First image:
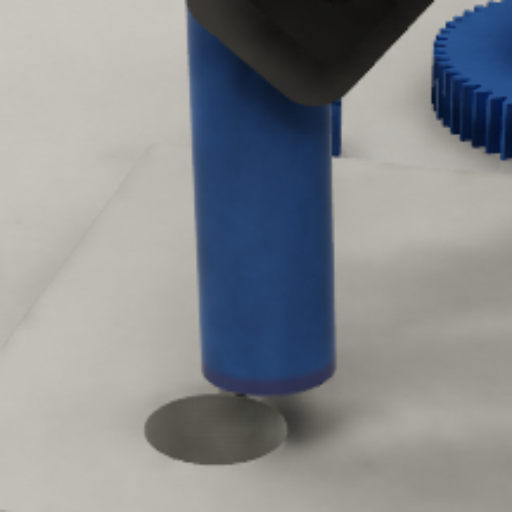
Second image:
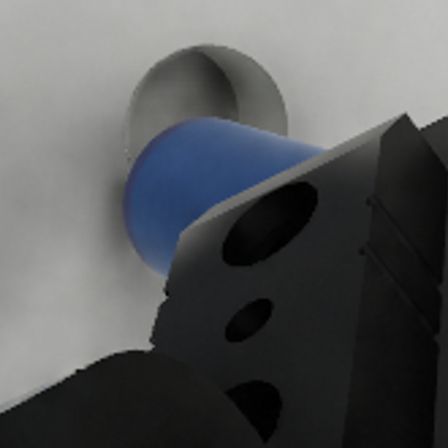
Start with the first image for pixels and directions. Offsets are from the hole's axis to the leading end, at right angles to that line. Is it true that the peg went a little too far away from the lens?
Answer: Yes
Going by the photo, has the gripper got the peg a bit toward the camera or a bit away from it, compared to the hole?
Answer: A bit away from the camera, 2.1 mm.
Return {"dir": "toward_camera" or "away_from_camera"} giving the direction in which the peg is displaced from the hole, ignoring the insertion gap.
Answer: {"dir": "away_from_camera"}
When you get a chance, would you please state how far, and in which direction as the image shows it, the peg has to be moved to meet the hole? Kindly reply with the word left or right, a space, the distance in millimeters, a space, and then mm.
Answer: left 6.4 mm
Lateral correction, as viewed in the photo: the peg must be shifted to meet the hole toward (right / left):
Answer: Left
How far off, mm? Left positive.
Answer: -6.4 mm
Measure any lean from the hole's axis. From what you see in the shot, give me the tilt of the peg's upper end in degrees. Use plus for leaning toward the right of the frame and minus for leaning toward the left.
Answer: -1.7°
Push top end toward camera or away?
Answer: toward
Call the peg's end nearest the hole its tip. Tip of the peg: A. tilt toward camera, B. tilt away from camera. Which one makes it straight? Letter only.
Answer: B
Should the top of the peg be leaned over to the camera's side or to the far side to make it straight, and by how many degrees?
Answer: To the camera's side, 5.9 degrees.
